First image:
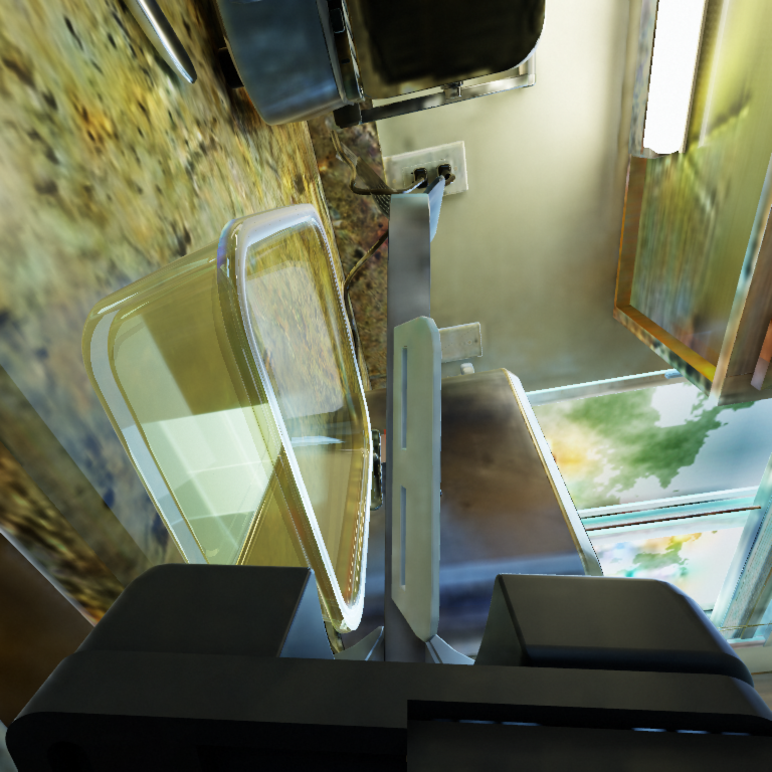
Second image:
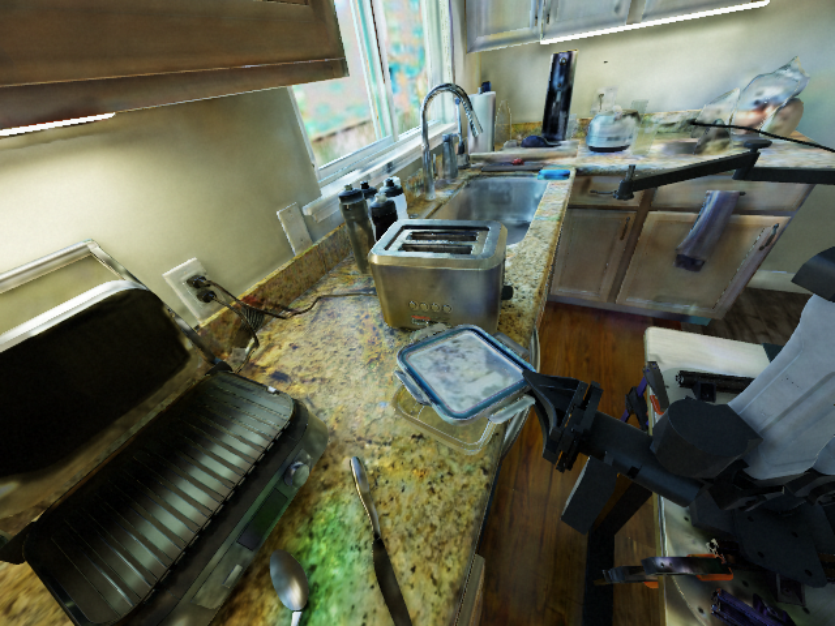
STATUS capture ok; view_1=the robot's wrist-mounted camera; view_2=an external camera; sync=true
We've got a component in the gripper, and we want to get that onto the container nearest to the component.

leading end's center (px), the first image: x=394, y=431
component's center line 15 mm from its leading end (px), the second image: x=464, y=361

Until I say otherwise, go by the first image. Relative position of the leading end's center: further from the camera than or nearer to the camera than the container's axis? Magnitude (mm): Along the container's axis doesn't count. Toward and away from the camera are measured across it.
Can't tell exactly from this view: somewhere between 1.0 mm further and 11.0 mm further. A closer look or another angle would help.
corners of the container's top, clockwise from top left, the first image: x=207, y=230, x=318, y=198, x=374, y=434, x=360, y=667
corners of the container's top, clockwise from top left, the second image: x=433, y=340, x=520, y=369, x=483, y=457, x=383, y=407
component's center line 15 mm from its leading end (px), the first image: x=425, y=431
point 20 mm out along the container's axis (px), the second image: x=453, y=380
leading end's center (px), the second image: x=463, y=368
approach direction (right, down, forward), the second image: [0.13, 0.76, 0.63]
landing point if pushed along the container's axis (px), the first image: x=346, y=438
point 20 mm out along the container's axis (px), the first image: x=376, y=380
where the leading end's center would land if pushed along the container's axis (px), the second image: x=464, y=378
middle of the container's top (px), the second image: x=453, y=388

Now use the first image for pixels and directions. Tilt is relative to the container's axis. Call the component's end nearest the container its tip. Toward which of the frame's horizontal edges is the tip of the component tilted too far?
Toward the top edge
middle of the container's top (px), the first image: x=335, y=387

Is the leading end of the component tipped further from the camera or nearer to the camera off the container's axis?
nearer

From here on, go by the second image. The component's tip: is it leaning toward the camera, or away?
toward

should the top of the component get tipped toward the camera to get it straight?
yes
